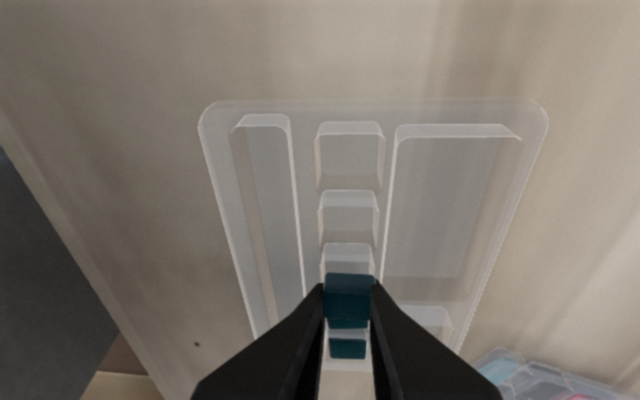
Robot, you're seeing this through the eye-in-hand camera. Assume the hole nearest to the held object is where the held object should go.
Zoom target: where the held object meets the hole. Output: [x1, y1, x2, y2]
[280, 220, 380, 320]
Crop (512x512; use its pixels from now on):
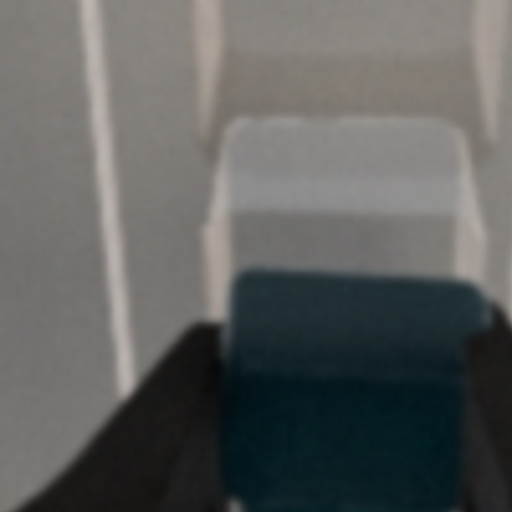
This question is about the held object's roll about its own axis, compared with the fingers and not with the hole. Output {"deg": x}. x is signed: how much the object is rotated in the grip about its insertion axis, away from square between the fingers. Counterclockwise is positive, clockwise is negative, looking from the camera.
{"deg": -6}
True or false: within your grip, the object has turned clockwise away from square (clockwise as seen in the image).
True
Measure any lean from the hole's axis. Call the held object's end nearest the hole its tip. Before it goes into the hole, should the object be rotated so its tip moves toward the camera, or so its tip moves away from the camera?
It should be rotated so its tip moves away from the camera.
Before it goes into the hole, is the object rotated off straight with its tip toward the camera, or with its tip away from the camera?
It's rotated with its tip toward the camera.
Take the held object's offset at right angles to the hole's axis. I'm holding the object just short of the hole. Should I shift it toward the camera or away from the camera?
I should shift it toward the camera.
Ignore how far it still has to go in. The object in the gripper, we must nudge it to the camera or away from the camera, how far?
To the camera, 2.0 mm.
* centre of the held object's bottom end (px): (349, 340)
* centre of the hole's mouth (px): (343, 313)
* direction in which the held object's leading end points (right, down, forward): [0.06, -0.63, 0.78]
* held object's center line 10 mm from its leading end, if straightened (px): (350, 444)
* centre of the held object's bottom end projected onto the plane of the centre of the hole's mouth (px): (349, 329)
